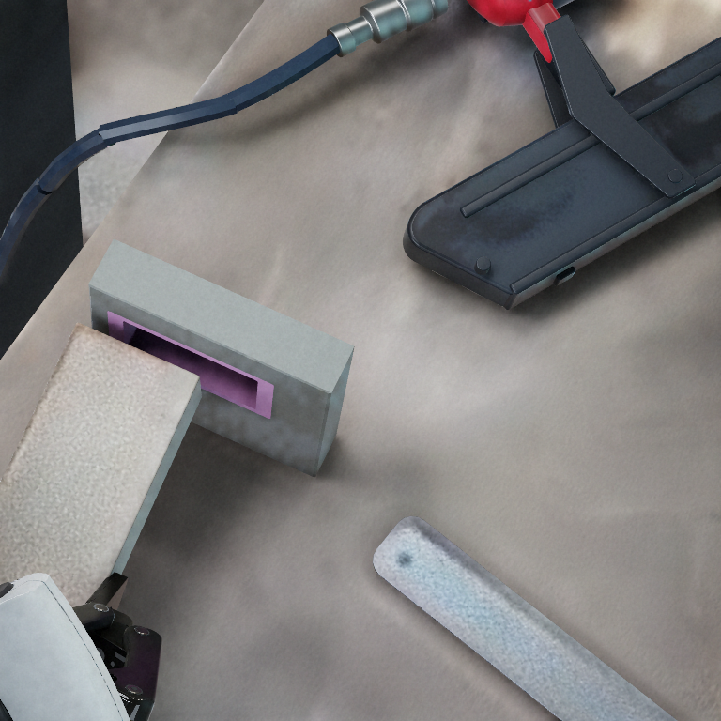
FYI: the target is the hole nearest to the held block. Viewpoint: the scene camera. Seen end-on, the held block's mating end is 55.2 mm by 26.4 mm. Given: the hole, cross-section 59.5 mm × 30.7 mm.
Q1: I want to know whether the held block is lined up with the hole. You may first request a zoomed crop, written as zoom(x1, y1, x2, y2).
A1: zoom(0, 190, 420, 610)
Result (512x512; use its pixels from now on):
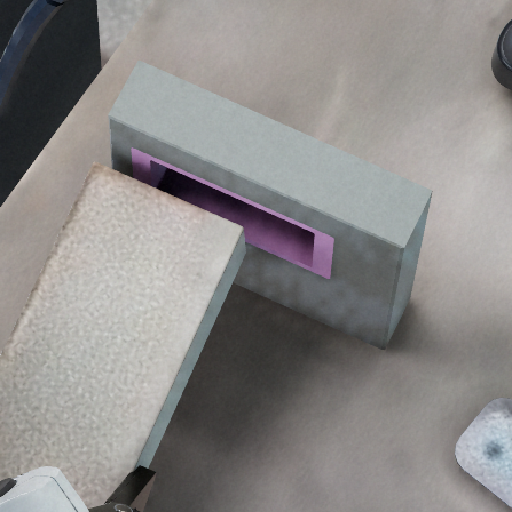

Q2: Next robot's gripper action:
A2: Swing the held block's back end 4° towards the camera, pivoting on its leading end. Shift the held block 18.9 mm right and 5.5 mm towards the camera. Then guide it straight in.

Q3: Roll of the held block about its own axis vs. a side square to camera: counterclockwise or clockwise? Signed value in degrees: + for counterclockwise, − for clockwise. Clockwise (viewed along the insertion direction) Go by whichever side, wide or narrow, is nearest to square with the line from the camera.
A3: 11

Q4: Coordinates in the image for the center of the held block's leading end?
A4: (171, 206)

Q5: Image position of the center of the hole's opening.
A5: (232, 214)

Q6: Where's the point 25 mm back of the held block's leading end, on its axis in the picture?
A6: (137, 271)

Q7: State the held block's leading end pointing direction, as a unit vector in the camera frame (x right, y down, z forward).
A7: [0.41, -0.86, 0.31]

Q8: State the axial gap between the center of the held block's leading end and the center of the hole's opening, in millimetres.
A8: 5.4 mm

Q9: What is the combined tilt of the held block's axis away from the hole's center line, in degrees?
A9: 4°
